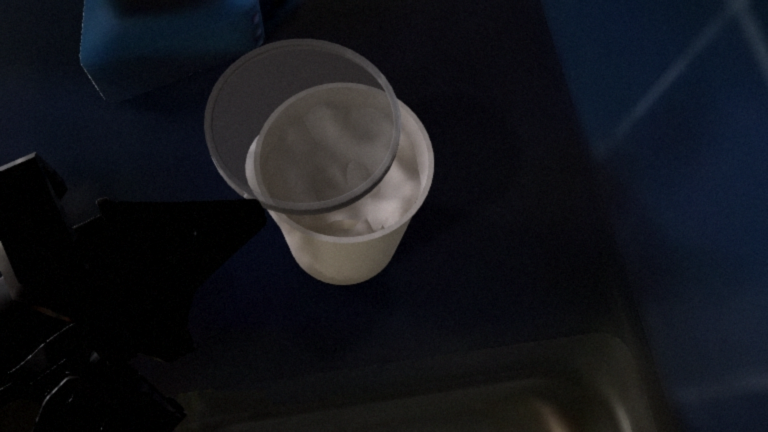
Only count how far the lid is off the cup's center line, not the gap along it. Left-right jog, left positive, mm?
-23.5 mm
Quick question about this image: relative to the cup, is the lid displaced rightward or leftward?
It's displaced leftward.
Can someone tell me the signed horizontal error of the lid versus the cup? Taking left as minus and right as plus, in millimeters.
-23.5 mm
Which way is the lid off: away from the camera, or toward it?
away
